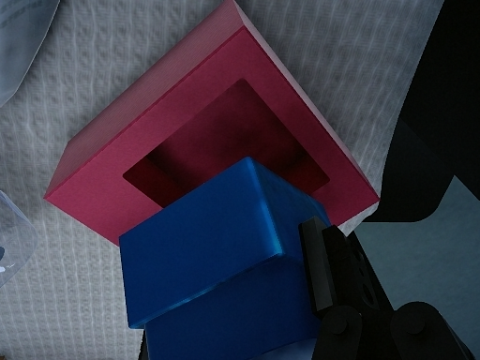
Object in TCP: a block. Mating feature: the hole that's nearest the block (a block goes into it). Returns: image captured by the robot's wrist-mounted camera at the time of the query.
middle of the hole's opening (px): (230, 178)
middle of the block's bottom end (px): (228, 220)
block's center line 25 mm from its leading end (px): (243, 276)
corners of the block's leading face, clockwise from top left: (116, 238), (248, 155), (324, 205), (215, 262)
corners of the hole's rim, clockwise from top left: (120, 175), (242, 76), (331, 180), (221, 253)
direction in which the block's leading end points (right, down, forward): [-0.25, -0.82, 0.51]
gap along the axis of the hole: 19 mm
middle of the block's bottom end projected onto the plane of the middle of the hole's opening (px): (224, 192)
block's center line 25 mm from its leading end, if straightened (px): (234, 265)

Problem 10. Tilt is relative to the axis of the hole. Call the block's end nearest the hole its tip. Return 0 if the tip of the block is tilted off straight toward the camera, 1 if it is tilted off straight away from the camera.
0

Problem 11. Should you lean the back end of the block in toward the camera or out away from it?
toward

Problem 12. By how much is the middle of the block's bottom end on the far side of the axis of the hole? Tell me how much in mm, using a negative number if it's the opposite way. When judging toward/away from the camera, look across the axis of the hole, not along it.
8

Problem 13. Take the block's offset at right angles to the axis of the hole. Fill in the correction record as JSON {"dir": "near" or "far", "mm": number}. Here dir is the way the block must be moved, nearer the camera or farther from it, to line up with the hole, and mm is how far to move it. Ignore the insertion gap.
{"dir": "near", "mm": 8}

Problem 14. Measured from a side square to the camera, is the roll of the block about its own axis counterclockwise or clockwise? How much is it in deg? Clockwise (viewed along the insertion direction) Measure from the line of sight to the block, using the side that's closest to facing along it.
30° counterclockwise

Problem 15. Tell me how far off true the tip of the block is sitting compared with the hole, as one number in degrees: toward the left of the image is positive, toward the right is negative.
6°

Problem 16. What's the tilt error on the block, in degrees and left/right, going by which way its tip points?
6° left
